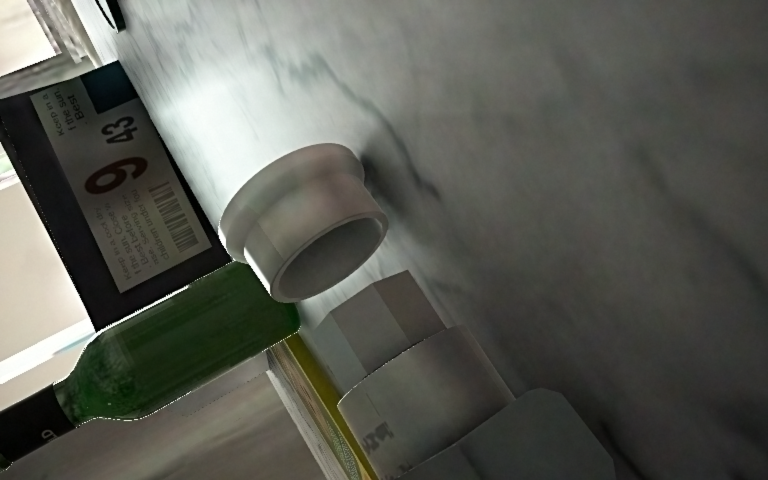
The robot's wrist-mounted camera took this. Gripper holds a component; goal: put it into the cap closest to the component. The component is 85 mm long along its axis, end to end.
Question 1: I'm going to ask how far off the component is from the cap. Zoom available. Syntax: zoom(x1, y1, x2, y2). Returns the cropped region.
zoom(140, 100, 460, 420)
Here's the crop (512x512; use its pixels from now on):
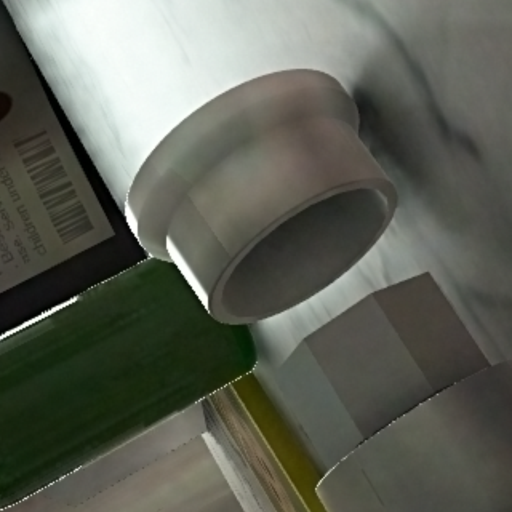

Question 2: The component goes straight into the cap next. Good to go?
Not yet. Swing the component's back end 3.1 degrees right and 3.5 degrees closer to the camera, pivoting on its leading end. Move the component 3.0 mm farther from the camera. Then slide it straight in.
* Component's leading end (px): (358, 328)
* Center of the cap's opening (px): (306, 254)
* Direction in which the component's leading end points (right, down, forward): [-0.53, -0.80, 0.30]
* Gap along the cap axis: 13.1 mm
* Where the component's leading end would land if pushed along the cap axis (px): (301, 247)
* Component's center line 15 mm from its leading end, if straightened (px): (429, 428)
